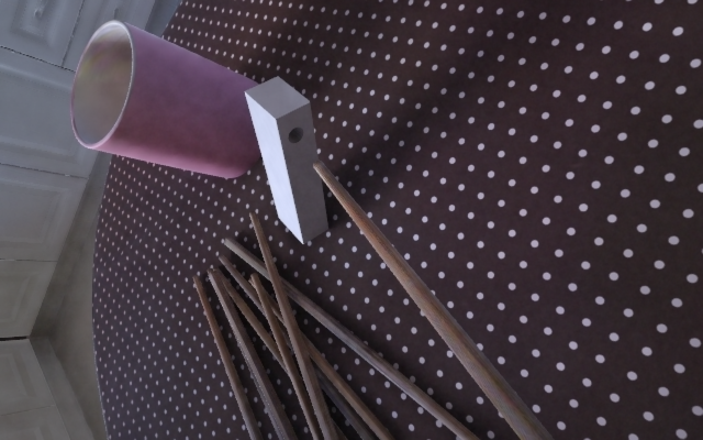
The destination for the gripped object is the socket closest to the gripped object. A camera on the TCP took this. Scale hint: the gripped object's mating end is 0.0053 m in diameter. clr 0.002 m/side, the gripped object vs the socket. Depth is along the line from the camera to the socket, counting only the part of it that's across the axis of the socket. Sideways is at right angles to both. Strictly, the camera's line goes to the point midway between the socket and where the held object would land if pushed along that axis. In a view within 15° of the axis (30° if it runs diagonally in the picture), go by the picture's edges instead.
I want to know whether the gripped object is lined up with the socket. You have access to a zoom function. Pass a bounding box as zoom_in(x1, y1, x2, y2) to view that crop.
zoom_in(250, 70, 360, 180)
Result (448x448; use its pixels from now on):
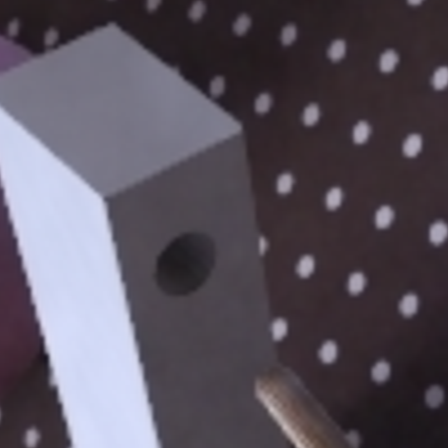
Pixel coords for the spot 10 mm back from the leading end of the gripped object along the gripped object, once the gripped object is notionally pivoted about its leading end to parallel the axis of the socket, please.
[322, 426]
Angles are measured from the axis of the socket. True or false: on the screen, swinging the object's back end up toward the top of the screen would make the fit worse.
False
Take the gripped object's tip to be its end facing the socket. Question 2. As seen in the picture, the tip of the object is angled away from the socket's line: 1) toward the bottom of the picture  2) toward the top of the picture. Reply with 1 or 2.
2
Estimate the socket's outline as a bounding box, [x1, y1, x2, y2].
[154, 231, 216, 296]
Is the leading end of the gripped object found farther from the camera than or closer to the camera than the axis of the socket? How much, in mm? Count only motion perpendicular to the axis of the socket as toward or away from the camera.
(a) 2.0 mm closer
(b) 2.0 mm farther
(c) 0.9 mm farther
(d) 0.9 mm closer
a
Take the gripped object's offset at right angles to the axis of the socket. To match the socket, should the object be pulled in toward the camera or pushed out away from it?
Pushed out
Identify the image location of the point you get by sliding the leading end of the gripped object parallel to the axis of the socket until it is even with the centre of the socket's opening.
[158, 278]
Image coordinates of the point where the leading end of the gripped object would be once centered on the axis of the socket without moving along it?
[301, 366]
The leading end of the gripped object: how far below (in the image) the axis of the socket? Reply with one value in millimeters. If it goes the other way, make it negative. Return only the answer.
3.6
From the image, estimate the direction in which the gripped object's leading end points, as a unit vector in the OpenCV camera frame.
[-0.49, -0.63, 0.60]
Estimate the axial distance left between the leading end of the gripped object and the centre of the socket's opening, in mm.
25.0
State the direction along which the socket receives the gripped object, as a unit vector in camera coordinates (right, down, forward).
[-0.61, -0.58, 0.53]
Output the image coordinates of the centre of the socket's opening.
[186, 264]
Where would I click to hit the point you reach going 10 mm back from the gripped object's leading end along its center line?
[311, 429]
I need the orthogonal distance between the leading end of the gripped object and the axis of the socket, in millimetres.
4.2
